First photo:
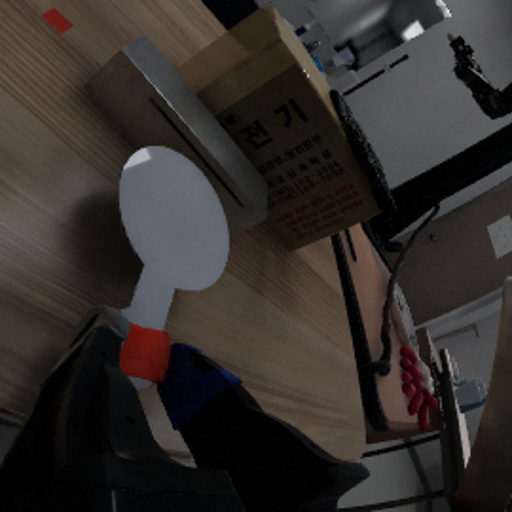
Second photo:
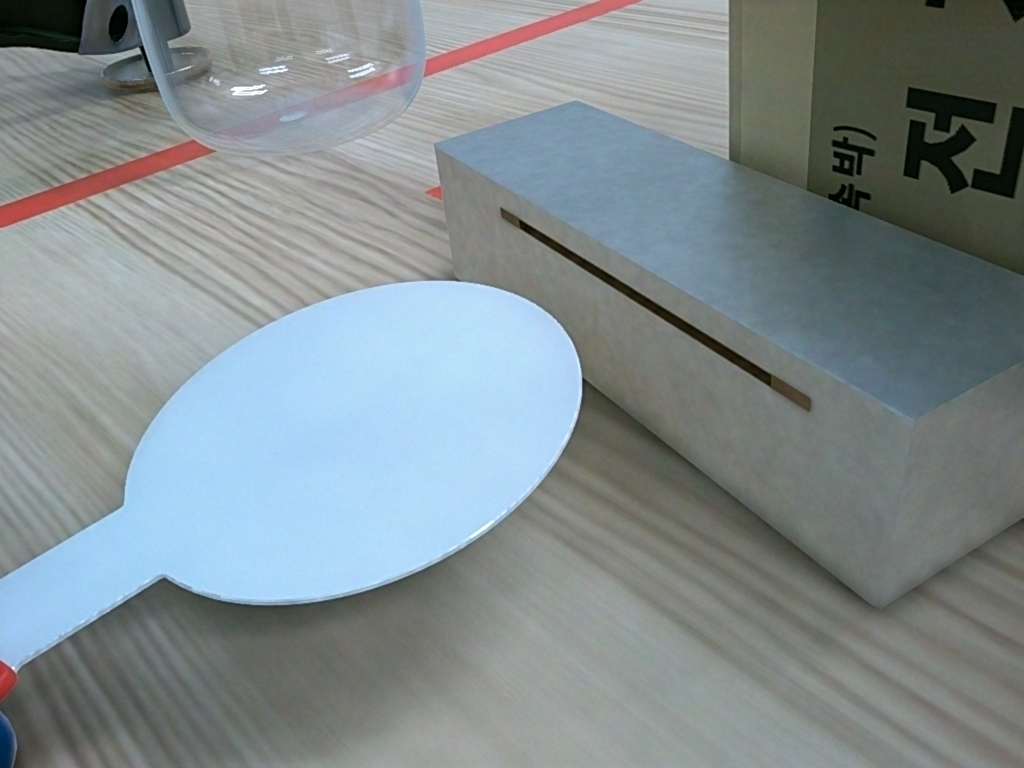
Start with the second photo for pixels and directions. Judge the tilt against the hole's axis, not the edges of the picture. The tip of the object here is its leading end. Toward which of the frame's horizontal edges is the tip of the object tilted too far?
Toward the top edge

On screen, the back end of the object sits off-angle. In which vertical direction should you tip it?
Up

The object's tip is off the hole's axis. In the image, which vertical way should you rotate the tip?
Down

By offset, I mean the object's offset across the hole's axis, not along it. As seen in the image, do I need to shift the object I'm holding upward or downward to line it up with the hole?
downward

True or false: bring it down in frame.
True

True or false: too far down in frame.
False
